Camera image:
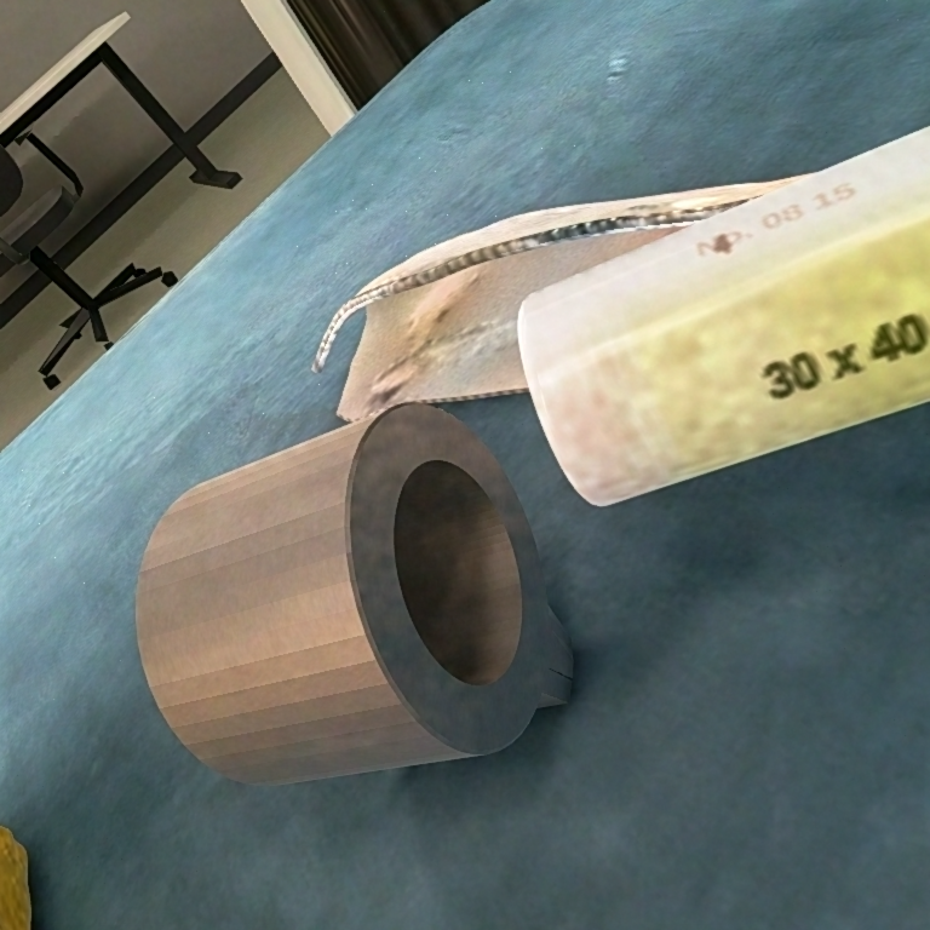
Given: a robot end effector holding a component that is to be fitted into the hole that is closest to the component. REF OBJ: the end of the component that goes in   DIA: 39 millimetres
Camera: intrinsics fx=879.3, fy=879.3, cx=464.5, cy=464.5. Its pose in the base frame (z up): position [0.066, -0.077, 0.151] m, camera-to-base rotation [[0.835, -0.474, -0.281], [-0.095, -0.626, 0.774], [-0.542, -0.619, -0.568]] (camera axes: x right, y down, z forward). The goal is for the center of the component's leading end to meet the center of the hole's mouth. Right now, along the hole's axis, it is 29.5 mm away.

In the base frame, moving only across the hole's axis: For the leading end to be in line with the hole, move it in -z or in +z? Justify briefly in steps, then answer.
Move down in the image ≈ 23.3 mm, along [-0.19, -0.66, -0.73]
Move away from the camera ≈ 1.8 mm, along [0.20, 0.70, -0.69]
z: 23.3 × -0.73 + 1.8 × -0.69 = -18.3 mm
Answer: -z
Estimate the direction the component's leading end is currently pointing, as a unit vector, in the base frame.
[-0.98, 0.15, 0.10]
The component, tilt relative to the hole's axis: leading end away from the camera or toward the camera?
toward
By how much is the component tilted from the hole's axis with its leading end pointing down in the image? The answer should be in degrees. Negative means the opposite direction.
1
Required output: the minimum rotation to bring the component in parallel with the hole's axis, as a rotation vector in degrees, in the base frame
[-2, -5, -7]
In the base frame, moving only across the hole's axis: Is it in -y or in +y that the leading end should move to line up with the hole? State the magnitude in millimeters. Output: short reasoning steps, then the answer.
Move down in the image ≈ 23.3 mm, along [-0.19, -0.66, -0.73]
Move away from the camera ≈ 1.8 mm, along [0.20, 0.70, -0.69]
y: 23.3 × -0.66 + 1.8 × 0.7 = -14.1 mm
Answer: -y, 14.1 mm
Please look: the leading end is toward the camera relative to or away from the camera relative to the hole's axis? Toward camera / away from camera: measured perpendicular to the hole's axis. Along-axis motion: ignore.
toward
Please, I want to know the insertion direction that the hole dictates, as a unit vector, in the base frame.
[-0.96, 0.28, 0.00]
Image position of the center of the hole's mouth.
(463,569)
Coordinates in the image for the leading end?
(559,403)
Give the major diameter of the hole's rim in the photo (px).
231 px
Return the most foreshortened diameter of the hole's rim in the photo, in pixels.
118 px
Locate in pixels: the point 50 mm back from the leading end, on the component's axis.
(861,294)
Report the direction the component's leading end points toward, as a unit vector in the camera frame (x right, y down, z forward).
[-0.89, 0.31, 0.34]
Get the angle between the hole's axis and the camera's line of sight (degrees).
59 degrees
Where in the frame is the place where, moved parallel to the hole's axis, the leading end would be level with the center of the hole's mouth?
(422,452)
